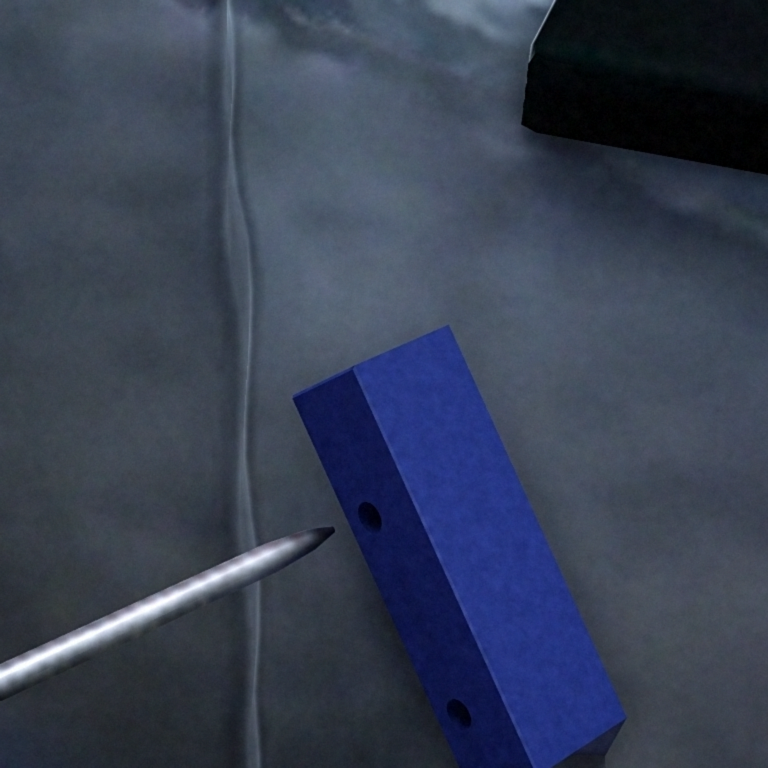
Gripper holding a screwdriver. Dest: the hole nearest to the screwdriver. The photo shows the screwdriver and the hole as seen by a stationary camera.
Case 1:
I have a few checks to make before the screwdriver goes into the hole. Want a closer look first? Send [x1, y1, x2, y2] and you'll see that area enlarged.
[230, 440, 410, 620]
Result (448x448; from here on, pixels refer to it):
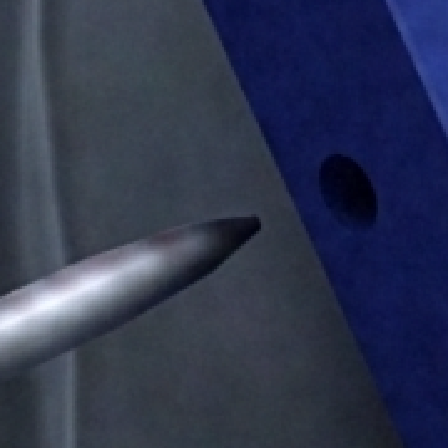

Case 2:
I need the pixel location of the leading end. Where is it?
(255, 222)

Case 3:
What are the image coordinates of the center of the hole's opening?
(348, 193)

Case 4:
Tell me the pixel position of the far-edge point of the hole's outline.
(325, 204)

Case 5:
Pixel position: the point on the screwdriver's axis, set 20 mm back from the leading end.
(59, 314)

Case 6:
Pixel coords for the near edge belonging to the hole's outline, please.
(370, 182)

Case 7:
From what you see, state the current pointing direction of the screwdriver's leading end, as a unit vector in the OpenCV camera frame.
[0.72, -0.30, 0.63]

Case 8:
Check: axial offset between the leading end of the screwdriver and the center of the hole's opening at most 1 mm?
No

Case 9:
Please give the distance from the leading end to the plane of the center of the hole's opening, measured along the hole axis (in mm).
10 mm

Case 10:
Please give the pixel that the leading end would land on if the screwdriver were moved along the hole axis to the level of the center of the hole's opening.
(349, 175)

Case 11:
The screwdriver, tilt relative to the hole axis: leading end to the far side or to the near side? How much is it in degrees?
Far side, 1°

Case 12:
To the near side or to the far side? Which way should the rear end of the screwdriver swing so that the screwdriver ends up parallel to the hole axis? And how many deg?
Far side, 1°

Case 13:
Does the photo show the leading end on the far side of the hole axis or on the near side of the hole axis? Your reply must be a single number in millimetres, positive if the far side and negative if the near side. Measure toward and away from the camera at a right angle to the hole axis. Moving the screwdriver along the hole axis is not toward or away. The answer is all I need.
-1

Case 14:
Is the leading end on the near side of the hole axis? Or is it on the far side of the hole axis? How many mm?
Near side, 1 mm

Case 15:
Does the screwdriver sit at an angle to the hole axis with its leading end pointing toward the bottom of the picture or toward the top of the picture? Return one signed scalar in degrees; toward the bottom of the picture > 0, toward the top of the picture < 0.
1

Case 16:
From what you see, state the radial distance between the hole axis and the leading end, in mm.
2 mm
